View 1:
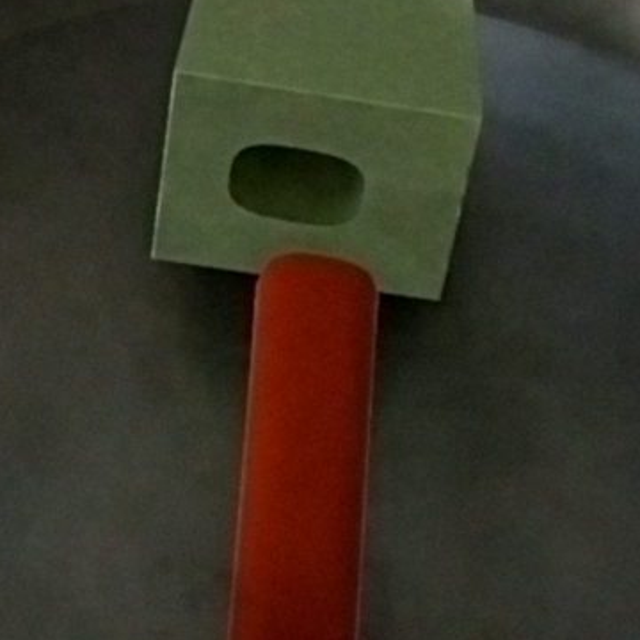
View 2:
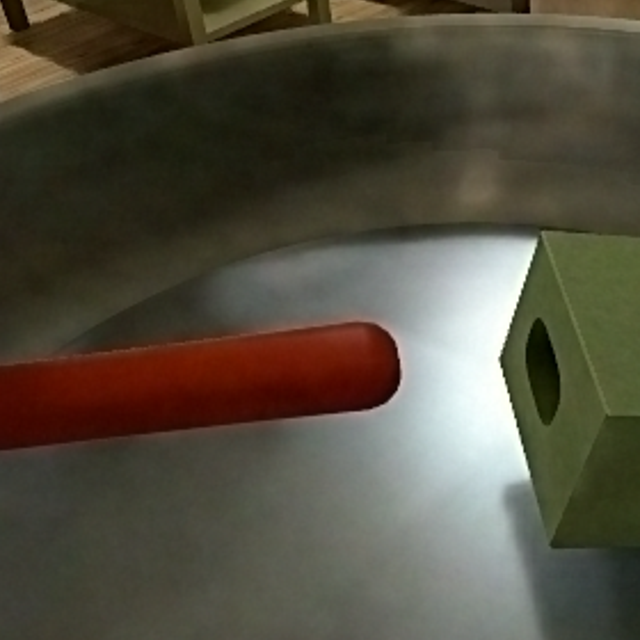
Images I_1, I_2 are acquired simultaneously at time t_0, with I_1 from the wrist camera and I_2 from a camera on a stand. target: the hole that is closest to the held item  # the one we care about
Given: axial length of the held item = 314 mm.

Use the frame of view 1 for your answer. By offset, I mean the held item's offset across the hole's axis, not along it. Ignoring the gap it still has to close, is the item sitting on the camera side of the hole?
Yes
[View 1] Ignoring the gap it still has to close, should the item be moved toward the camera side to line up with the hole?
No
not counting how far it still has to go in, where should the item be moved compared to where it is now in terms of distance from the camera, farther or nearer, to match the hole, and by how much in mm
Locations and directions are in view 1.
farther, 5.3 mm
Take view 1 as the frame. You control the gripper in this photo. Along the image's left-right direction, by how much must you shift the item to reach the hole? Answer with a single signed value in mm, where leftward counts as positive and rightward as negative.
+4.4 mm
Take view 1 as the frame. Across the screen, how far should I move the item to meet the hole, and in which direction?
4.4 mm to the left
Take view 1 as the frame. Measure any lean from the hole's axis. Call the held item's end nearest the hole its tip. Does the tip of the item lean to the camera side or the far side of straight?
It leans to the camera side, by 11°.
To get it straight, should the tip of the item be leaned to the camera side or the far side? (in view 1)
Lean it 11° to the far side.
